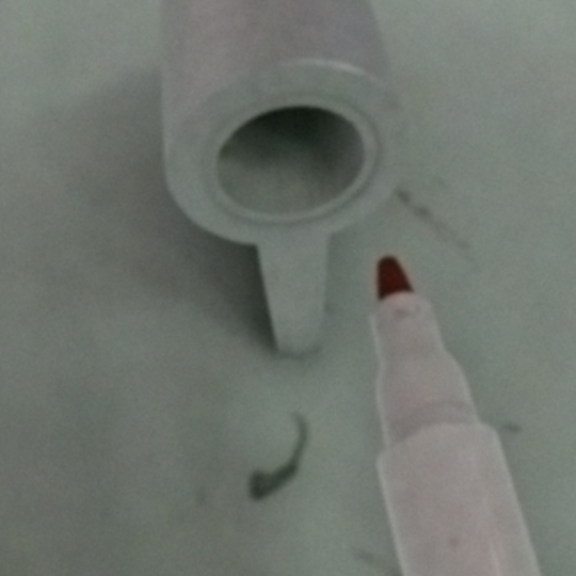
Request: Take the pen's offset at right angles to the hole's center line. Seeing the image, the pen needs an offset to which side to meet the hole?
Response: The left
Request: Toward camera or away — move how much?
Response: 1.0 mm away from the camera.
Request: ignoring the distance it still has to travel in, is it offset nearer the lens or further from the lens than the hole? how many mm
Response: nearer the lens, 1.0 mm
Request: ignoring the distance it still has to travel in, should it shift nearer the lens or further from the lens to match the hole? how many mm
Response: further from the lens, 1.0 mm
